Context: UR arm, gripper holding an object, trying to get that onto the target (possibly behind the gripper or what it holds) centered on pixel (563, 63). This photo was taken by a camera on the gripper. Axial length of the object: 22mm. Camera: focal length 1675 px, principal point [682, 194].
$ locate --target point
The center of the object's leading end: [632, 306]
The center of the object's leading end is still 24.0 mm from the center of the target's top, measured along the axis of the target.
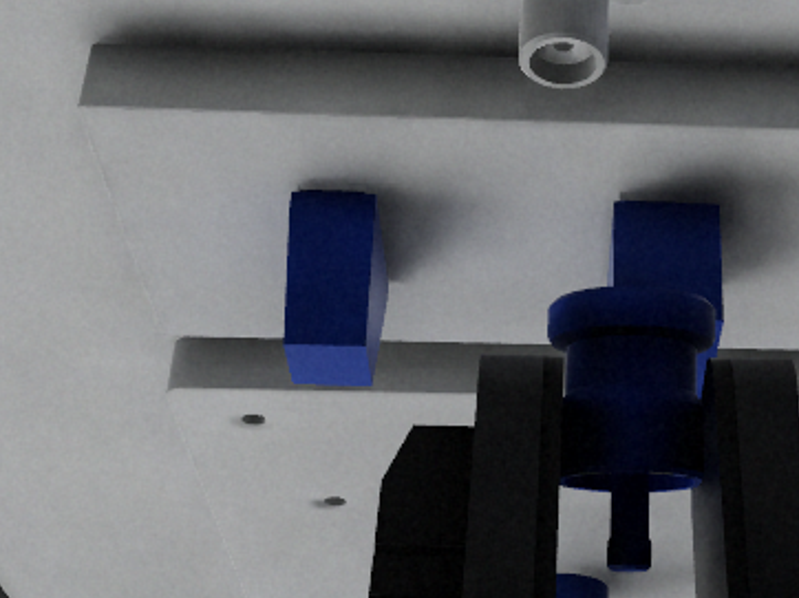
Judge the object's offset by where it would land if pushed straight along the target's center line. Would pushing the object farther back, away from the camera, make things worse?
Yes
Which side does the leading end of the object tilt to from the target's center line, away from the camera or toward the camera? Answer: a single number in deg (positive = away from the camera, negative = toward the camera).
-15.2
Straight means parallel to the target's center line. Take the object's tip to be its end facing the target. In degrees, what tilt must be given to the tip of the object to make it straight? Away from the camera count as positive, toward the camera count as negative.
+15.2°
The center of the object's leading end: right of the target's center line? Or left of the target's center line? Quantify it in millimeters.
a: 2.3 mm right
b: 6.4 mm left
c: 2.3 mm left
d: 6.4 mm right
d
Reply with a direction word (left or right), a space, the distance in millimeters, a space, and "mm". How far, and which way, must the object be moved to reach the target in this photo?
left 6.4 mm
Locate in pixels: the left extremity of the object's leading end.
[548, 304]
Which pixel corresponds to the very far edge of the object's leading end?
[630, 325]
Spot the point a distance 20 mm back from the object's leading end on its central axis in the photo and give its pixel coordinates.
[629, 540]
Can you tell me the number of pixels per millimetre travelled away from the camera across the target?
6.6
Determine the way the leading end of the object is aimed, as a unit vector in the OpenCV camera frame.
[0.00, -0.95, 0.31]
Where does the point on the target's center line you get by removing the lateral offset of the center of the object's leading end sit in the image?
[557, 287]
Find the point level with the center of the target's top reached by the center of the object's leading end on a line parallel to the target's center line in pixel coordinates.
[631, 84]
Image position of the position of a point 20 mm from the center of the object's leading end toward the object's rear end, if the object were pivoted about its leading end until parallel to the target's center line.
[632, 523]
